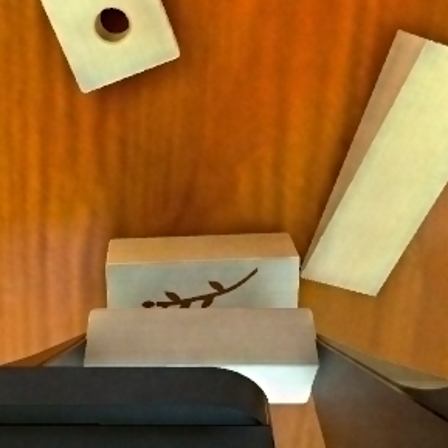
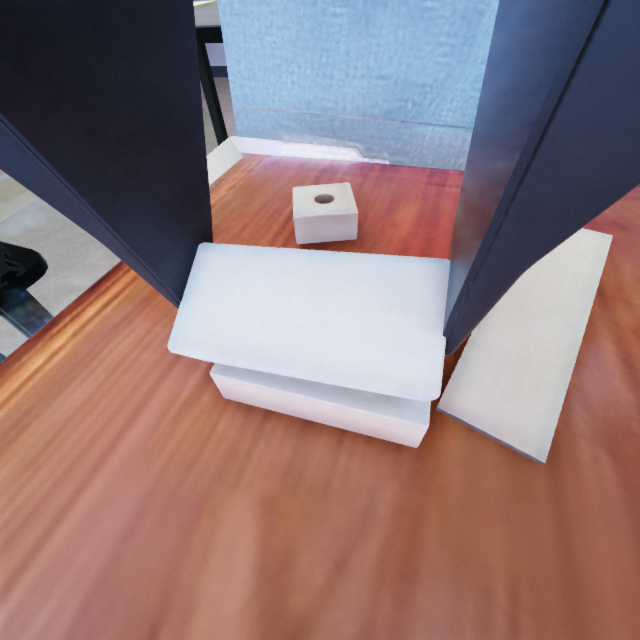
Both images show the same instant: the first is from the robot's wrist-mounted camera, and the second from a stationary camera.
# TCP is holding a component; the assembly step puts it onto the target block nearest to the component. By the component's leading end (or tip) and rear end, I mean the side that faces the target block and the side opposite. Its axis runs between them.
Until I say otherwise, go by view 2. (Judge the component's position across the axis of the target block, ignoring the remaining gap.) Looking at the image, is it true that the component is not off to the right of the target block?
Yes
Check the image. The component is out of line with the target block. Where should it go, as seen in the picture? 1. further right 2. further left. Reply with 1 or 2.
1
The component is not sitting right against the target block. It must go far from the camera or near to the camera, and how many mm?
Near to the camera, by 1 mm.
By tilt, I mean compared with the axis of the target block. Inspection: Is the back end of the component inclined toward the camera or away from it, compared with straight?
The back end is inclined 24.5° toward the camera.
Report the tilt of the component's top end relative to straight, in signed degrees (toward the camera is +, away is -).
+24.5°
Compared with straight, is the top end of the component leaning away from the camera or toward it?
Toward
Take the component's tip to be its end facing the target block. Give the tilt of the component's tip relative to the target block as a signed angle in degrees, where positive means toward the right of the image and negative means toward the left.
+12.2°
